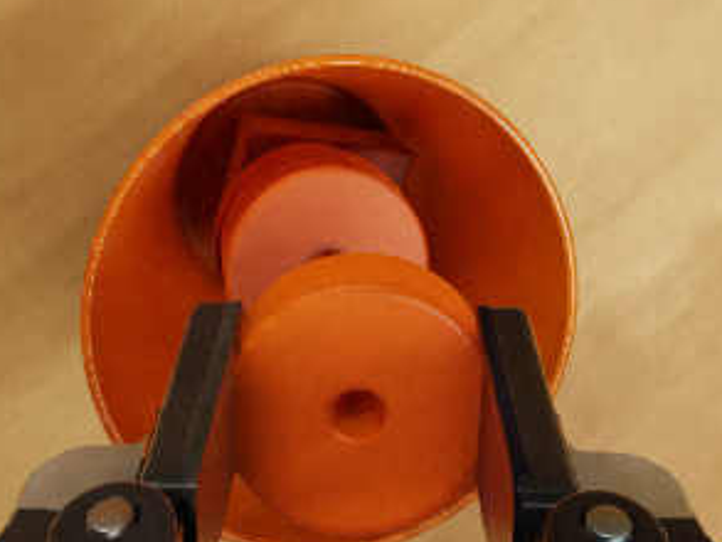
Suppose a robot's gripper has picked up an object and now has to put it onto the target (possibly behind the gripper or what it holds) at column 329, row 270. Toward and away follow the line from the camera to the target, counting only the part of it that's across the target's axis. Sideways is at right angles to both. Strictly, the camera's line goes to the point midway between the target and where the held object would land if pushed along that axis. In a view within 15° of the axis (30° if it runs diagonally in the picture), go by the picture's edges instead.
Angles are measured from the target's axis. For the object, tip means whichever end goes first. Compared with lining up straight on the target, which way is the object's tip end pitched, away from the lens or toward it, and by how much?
Toward the lens, 6°
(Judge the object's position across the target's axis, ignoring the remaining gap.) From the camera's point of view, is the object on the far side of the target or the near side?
The far side
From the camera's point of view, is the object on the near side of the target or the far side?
The far side.
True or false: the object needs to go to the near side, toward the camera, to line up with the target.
True
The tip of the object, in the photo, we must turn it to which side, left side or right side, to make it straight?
left
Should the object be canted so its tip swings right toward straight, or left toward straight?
Left
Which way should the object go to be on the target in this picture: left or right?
right
